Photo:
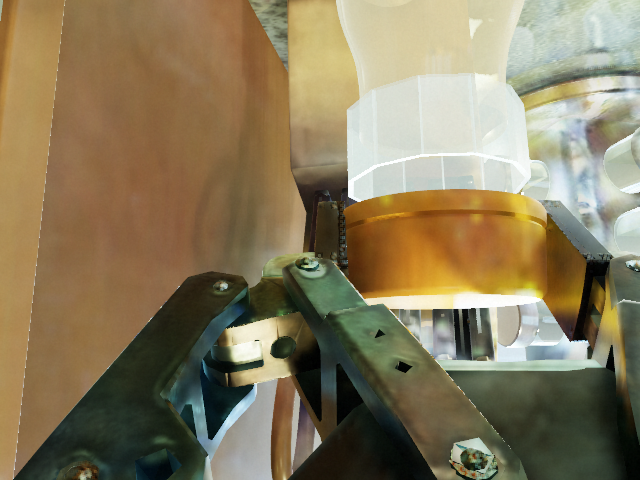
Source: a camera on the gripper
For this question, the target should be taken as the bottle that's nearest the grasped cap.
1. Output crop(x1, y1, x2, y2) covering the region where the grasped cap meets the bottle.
crop(200, 80, 560, 440)
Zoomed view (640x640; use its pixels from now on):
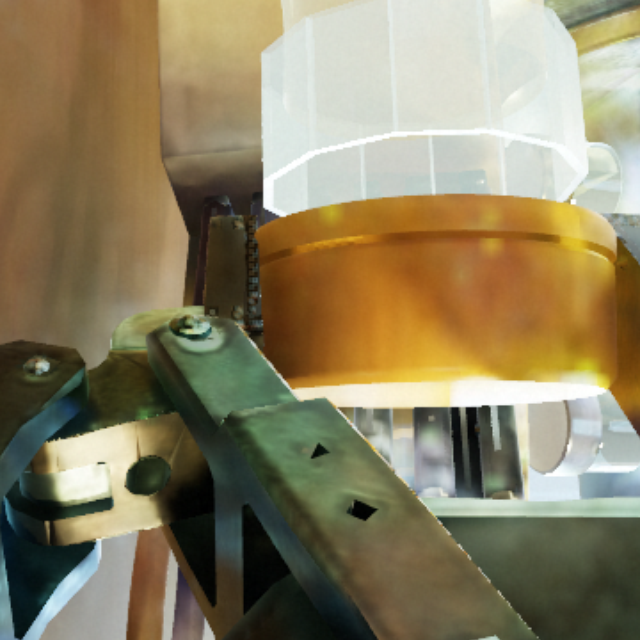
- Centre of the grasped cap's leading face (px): (424, 239)
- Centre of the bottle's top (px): (418, 191)
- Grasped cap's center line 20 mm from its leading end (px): (428, 371)
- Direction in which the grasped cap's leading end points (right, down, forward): [0.01, -0.98, 0.19]
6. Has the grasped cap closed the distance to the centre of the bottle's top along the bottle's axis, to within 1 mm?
No
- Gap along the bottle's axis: 6.6 mm
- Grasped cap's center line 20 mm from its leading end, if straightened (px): (433, 370)
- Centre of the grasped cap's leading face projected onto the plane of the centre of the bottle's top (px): (421, 198)
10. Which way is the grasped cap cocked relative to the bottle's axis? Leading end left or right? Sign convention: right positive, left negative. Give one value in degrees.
2
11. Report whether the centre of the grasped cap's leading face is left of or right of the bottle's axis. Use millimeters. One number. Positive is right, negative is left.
0.4
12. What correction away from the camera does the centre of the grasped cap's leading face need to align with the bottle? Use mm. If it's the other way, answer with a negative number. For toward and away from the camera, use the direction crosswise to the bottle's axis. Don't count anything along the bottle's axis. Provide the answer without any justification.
-3.3
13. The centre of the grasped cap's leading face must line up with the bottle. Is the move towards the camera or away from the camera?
Towards
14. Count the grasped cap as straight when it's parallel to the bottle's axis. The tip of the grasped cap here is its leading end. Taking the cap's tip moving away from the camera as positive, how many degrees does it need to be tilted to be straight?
3°
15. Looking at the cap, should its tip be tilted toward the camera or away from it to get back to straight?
away
